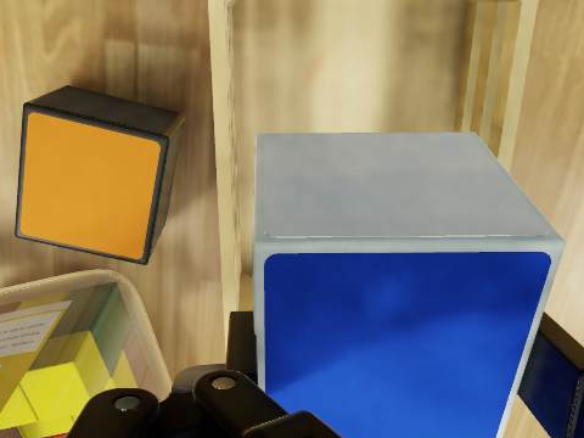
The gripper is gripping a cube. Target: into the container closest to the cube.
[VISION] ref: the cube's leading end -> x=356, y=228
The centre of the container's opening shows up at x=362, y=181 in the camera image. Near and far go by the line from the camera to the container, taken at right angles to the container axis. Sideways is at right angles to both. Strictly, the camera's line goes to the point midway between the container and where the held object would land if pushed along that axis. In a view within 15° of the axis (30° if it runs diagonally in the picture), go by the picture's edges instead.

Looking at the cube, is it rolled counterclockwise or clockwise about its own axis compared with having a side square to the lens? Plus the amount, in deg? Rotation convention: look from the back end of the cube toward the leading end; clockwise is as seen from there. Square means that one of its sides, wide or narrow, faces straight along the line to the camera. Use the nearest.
clockwise, 17.6°
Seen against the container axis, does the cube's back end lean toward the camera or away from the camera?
away
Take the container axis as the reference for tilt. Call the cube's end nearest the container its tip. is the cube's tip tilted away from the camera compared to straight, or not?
no
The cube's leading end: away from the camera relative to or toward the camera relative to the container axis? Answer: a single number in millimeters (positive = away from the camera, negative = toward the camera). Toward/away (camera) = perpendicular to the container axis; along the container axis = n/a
8.2
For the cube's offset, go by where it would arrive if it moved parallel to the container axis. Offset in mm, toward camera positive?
-8.2 mm
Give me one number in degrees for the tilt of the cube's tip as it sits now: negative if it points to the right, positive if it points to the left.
-4.5°
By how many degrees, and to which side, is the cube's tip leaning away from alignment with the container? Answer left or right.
4.5 degrees, right
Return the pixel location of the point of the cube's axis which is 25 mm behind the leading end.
x=366, y=266
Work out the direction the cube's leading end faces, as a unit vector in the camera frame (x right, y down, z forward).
[0.00, -0.57, 0.82]
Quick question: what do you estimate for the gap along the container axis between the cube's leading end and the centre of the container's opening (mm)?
19.5 mm
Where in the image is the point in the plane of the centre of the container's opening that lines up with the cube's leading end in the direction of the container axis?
x=349, y=211
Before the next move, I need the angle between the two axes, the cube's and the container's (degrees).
9.1°
